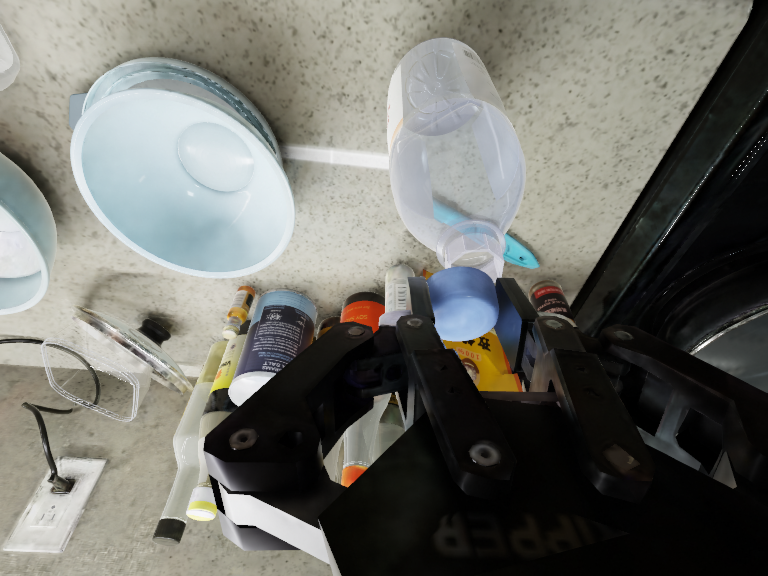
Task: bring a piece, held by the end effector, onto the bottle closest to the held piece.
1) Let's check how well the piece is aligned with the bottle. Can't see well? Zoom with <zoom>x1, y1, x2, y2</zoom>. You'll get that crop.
<zoom>340, 190, 540, 390</zoom>
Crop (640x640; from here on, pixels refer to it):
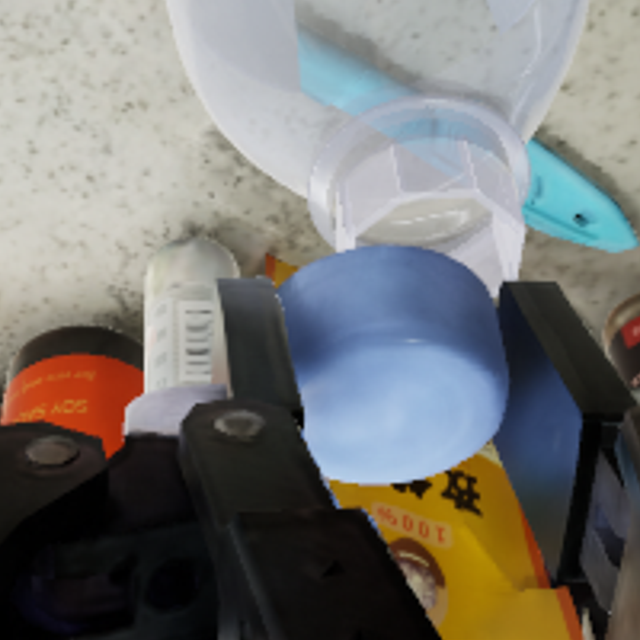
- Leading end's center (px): [374, 330]
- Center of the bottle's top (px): [431, 259]
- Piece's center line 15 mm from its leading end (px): [388, 416]
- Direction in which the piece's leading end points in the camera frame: [0.01, -0.72, 0.70]
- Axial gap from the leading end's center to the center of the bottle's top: 13.6 mm
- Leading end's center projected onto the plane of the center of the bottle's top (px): [363, 262]
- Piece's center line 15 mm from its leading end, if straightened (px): [387, 413]
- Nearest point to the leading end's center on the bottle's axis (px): [446, 326]
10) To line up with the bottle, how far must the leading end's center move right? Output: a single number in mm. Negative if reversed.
9.4
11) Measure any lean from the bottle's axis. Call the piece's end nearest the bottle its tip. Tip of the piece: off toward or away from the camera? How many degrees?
Toward, 1.9°
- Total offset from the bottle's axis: 9.6 mm
